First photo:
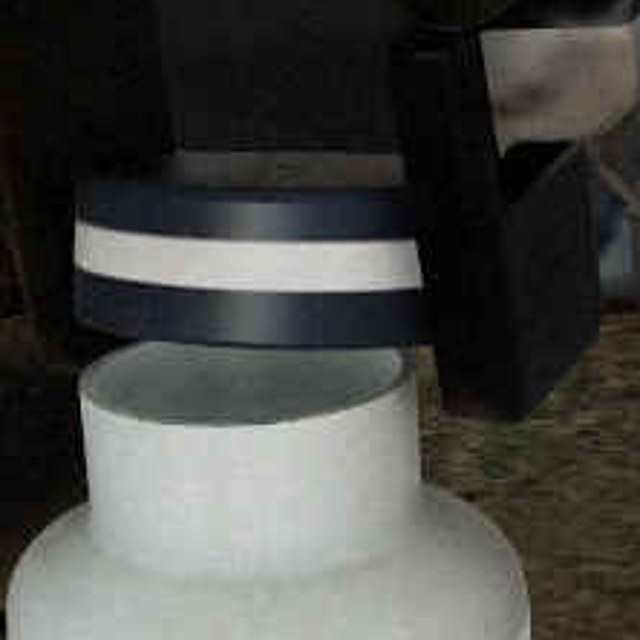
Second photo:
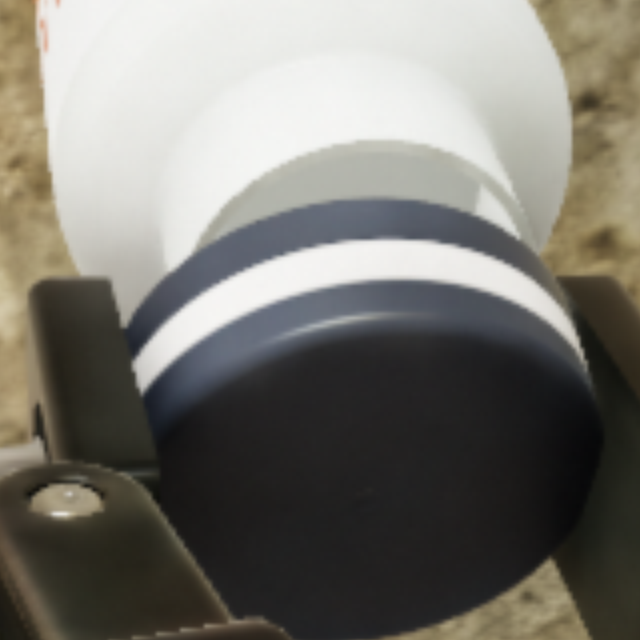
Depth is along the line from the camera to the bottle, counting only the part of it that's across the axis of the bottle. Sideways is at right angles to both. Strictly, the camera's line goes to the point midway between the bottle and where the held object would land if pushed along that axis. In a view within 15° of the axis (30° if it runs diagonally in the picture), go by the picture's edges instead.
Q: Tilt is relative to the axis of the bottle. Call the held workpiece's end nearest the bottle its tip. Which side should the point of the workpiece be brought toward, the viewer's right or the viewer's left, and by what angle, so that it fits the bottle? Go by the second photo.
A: The viewer's left, 3.5°

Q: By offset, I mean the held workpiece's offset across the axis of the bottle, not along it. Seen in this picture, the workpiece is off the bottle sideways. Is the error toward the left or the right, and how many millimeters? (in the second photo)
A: Toward the left, 3 mm

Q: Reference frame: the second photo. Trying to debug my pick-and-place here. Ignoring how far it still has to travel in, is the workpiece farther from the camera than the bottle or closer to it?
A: Farther

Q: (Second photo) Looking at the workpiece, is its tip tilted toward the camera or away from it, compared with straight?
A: toward

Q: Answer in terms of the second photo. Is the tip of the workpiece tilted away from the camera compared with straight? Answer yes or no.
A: no

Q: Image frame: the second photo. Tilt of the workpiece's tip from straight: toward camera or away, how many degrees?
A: Toward, 9.3°
